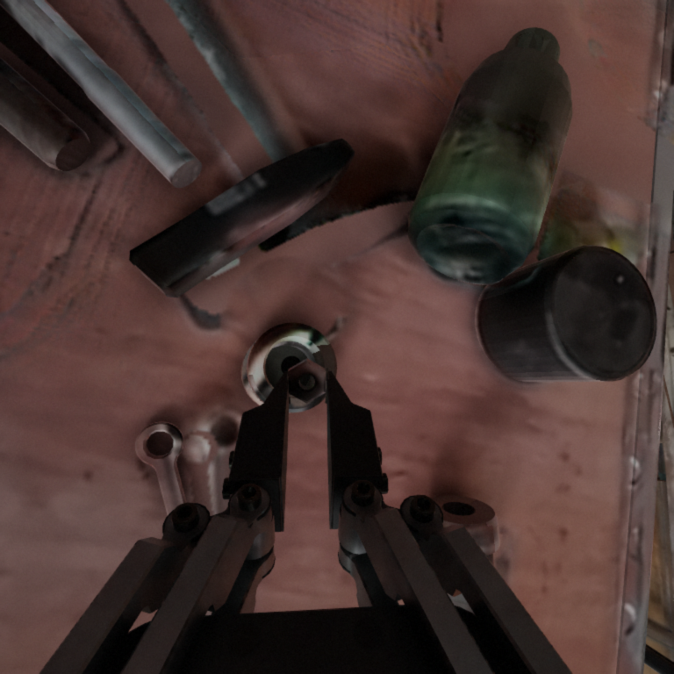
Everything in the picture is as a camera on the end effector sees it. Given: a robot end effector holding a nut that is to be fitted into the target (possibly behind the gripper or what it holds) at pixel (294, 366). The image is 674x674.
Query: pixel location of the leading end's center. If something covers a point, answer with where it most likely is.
(307, 378)
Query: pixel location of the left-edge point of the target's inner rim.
(264, 366)
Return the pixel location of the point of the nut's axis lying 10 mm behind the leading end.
(306, 382)
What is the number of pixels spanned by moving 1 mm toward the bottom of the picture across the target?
2.4
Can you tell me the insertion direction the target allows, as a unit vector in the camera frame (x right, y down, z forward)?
[-0.28, 0.12, 0.95]
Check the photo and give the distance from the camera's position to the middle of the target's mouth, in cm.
16.5 cm
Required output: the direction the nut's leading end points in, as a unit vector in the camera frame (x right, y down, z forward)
[-0.07, -0.03, 1.00]
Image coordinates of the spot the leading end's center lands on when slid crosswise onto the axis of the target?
(299, 365)
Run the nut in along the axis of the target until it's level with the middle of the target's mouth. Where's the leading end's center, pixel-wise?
(301, 378)
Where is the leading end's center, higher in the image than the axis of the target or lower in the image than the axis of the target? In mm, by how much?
lower, 5 mm
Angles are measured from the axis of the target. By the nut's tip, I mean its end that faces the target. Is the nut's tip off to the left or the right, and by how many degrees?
The right, 12°
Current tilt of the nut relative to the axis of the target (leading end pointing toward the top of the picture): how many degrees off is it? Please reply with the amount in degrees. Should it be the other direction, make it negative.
9
